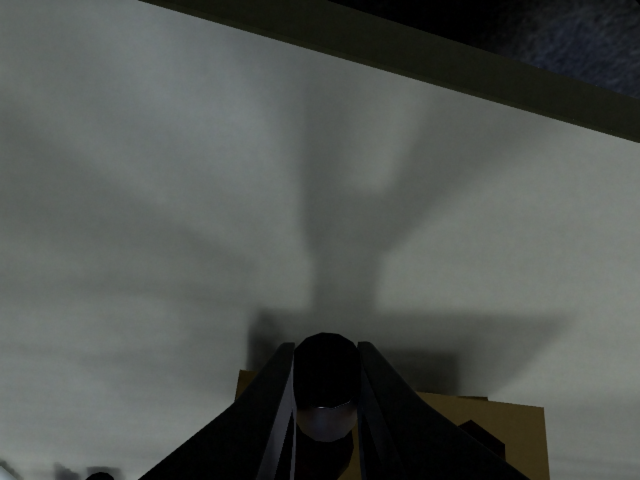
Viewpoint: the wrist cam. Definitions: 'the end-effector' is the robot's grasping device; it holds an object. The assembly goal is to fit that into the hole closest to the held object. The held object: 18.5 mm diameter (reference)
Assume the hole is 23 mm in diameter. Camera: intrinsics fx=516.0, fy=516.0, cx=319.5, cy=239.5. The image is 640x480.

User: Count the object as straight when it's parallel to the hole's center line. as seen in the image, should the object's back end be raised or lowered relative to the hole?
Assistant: it should be lowered.
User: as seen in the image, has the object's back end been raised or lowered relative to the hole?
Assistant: it's been raised.
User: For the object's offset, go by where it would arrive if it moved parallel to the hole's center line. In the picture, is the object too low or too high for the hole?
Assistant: It's too high in the picture.
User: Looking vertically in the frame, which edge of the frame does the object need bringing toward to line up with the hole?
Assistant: The bottom edge
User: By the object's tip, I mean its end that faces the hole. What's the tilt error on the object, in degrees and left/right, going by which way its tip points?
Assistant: 6° right
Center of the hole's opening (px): [312, 442]
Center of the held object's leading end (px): [326, 407]
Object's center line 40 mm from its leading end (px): [326, 373]
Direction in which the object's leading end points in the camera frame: [0.01, 0.47, 0.88]
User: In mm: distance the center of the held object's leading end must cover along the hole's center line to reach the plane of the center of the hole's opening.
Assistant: Unclear when looking along the axis: roughly 0 to 8 mm. A side view would help.
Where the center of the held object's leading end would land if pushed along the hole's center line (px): [325, 408]
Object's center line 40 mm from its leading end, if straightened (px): [347, 380]
